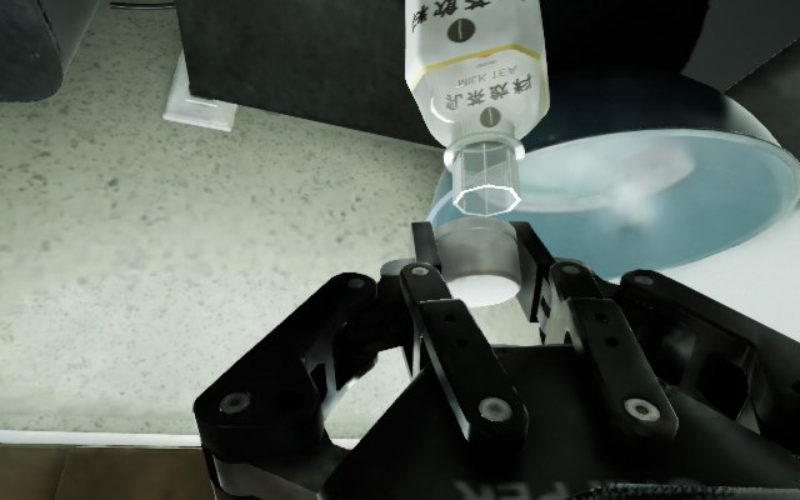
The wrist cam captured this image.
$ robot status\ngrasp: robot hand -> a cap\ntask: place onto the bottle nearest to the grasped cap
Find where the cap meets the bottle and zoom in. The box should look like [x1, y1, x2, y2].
[400, 130, 590, 320]
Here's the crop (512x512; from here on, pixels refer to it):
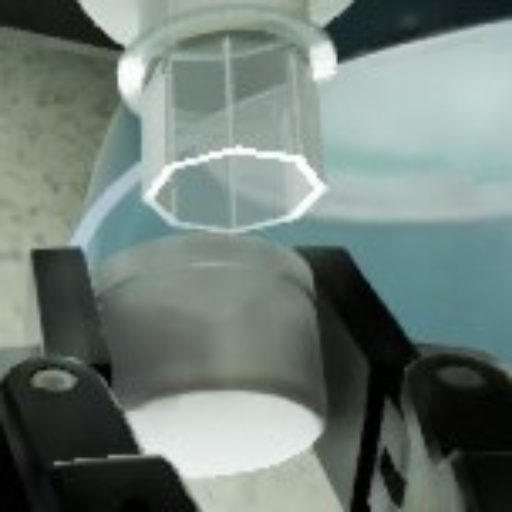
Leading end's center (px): [194, 289]
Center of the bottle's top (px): [233, 194]
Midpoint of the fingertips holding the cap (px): [181, 309]
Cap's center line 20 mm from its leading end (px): [206, 424]
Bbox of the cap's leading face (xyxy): [78, 231, 312, 338]
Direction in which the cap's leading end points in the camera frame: [-0.01, -0.90, 0.45]
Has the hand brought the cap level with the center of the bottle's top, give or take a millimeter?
No
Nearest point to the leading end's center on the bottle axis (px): [239, 308]
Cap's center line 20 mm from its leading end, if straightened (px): [199, 427]
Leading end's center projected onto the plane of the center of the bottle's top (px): [189, 172]
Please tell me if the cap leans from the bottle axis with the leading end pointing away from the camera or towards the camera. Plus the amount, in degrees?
Away, 3 degrees
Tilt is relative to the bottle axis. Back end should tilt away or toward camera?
away
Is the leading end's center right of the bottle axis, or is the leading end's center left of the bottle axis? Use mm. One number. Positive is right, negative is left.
-6.2
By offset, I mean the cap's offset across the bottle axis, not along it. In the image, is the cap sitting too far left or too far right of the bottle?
Left
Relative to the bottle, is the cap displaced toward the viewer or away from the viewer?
Toward the viewer
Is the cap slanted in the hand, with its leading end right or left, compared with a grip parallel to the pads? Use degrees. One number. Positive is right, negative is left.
+1
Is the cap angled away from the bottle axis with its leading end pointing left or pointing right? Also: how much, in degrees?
Left, 3 degrees
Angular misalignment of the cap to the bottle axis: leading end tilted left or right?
Left
